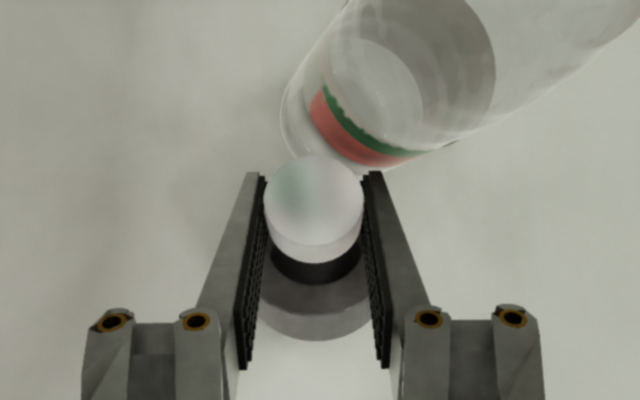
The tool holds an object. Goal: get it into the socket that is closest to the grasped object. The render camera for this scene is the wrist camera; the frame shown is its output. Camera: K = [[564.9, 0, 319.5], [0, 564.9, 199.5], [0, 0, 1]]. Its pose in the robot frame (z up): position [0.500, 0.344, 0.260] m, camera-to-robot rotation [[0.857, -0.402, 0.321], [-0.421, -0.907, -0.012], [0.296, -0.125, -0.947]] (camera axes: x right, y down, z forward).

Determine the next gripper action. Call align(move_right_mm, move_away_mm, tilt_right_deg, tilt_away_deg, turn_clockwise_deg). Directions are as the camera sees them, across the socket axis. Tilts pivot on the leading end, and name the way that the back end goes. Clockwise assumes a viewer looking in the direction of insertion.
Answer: align(0.0, 1.9, 0, 12, 0)

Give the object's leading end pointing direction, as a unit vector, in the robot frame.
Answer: [0.13, -0.39, -0.91]

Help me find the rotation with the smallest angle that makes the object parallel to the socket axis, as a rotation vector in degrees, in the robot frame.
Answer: [-10, 4, -3]

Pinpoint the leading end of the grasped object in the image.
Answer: (314, 220)

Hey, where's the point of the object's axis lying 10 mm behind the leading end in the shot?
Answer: (314, 209)

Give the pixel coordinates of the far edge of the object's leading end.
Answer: (312, 179)

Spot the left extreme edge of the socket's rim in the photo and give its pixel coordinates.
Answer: (267, 244)

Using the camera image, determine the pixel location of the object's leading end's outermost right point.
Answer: (360, 218)

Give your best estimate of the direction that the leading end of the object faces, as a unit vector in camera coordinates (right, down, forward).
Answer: [0.00, 0.42, 0.91]

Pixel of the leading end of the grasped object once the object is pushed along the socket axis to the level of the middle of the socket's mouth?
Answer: (315, 246)
